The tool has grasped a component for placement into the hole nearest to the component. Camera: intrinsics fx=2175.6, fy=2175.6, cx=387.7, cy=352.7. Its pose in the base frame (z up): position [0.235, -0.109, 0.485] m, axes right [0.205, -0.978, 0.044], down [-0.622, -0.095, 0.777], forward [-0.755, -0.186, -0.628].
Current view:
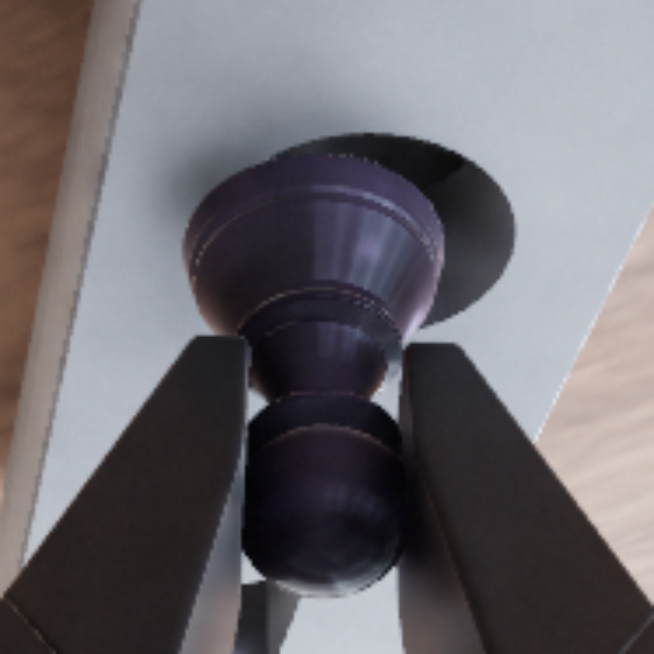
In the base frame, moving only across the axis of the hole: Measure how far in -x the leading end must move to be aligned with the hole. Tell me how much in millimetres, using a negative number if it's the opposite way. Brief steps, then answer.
Move right ≈ 3.9 mm, along [0.21, -0.98, 0.00]
Move away from the camera ≈ 3.4 mm, along [-0.98, -0.21, 0.00]
x: 3.9 × 0.21 + 3.4 × -0.98 = -2.5 mm
Answer: +2.5
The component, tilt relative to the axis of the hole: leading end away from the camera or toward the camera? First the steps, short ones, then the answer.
Leading end at (313, 249)
30 mm back along its center line: (325, 561)
If it were straight, that would be at (323, 578)
The difference has a component of 16.1 px toward the camera
At about 8.15 px/mm, that's 16.1 / 8.15 = 2.0 mm
Its back end leans asin(2.0 / 30) = 4° that way, so its leading end points away from the camera
Answer: away
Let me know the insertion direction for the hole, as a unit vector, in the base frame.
[0.00, 0.00, -1.00]
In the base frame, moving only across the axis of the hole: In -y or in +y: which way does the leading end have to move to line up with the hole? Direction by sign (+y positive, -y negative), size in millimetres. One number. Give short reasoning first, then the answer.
Move right ≈ 3.9 mm, along [0.21, -0.98, 0.00]
Move away from the camera ≈ 3.4 mm, along [-0.98, -0.21, 0.00]
y: 3.9 × -0.98 + 3.4 × -0.21 = -4.5 mm
Answer: -4.5
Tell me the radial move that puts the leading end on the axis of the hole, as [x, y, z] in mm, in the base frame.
[-2.5, -4.5, 0.0]
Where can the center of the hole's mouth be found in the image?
(363, 241)
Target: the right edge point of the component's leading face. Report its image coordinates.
(444, 243)
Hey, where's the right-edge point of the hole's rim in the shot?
(516, 235)
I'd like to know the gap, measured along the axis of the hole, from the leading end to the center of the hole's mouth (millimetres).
3.7
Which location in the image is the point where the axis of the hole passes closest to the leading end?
(365, 276)
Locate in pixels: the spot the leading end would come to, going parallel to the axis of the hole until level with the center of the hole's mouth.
(312, 214)
